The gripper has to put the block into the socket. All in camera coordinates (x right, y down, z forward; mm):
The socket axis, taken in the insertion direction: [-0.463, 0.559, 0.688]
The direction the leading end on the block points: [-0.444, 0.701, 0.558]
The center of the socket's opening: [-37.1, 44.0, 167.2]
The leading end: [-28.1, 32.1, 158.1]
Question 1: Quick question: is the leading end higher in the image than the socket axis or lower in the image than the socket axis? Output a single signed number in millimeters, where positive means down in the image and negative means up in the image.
-3.5
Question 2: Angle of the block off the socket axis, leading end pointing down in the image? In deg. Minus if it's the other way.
+11
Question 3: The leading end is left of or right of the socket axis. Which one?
right
